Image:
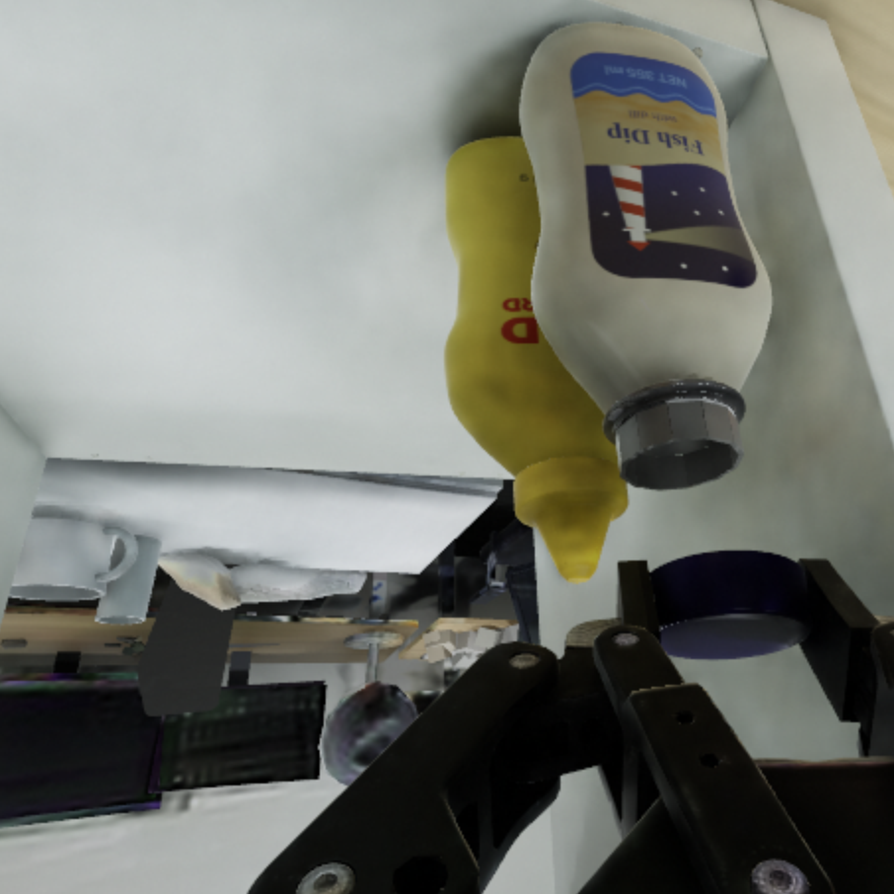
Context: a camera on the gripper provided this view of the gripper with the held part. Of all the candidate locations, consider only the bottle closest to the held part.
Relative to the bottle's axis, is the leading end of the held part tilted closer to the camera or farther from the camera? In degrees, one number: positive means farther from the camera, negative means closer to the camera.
7
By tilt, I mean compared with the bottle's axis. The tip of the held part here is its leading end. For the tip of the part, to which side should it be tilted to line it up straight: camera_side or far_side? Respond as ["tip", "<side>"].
["tip", "camera_side"]
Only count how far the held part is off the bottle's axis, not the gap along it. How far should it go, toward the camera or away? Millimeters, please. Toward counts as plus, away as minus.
-2.7 mm
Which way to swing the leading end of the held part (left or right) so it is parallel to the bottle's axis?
Left
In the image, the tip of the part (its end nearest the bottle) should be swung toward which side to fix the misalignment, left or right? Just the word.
left
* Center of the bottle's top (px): [681, 466]
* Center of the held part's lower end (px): [722, 582]
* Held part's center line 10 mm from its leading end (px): [726, 621]
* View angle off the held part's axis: 69°
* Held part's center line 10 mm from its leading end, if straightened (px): [729, 622]
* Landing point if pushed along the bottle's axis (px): [700, 458]
